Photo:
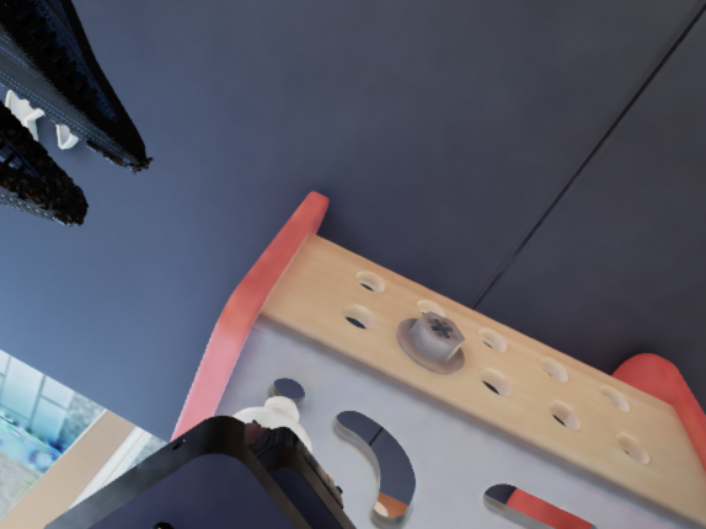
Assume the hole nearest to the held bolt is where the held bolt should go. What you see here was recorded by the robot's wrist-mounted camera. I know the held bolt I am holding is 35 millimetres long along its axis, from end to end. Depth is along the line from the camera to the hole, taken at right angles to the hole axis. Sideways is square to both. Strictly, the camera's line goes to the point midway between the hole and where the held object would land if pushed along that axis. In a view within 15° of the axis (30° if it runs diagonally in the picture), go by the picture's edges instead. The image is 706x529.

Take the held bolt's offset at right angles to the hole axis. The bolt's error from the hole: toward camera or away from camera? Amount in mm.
Away from camera, 4.6 mm.
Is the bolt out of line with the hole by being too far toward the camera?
No
